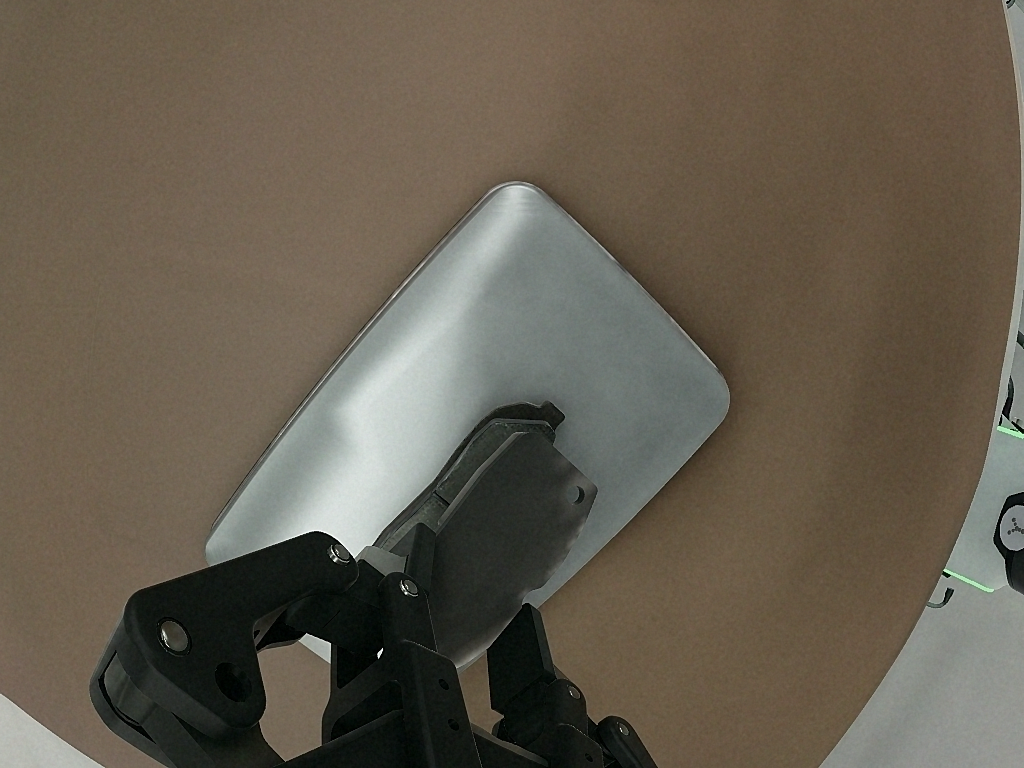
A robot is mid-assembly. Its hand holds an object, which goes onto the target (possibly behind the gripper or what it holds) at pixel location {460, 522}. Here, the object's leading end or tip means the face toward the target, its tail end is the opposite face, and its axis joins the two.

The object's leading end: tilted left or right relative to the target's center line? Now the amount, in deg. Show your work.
Leading end at (459, 541)
10 mm back along its center line: (465, 548)
If it were straight, that would be at (458, 554)
The difference has a component of 6.1 px right
At about 3.08 px/mm, that's 6.1 / 3.08 = 2.0 mm
Its tail end leans asin(2.0 / 10) = 12° that way, so its leading end points left
So: 12° left
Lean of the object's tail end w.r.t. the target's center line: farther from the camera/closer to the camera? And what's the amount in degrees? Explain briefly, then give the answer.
Leading end at (459, 541)
10 mm back along its center line: (465, 548)
If it were straight, that would be at (458, 554)
The difference has a component of 6.4 px closer to the camera
At about 2.67 px/mm, that's 6.4 / 2.67 = 2.4 mm
Its tail end leans asin(2.4 / 10) = 14° that way, so its leading end points farther from the camera
So: 14° closer
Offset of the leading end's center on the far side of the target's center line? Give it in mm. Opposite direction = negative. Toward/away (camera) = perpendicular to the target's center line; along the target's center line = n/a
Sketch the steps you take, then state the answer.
Leading end at (459, 541), target at (460, 522)
Gap along the axis ≈ 25.9 mm
Pushed straight on, it lands at (462, 511)
Its miss has a component of 10.9 px closer to the camera
Scale that way ≈ 2.29 px/mm
Offset = 10.9 / 2.29 = 4.8 mm
So: -4.8
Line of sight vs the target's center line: 25°
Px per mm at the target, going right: 2.5
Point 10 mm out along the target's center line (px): (460, 533)
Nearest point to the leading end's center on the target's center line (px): (458, 553)
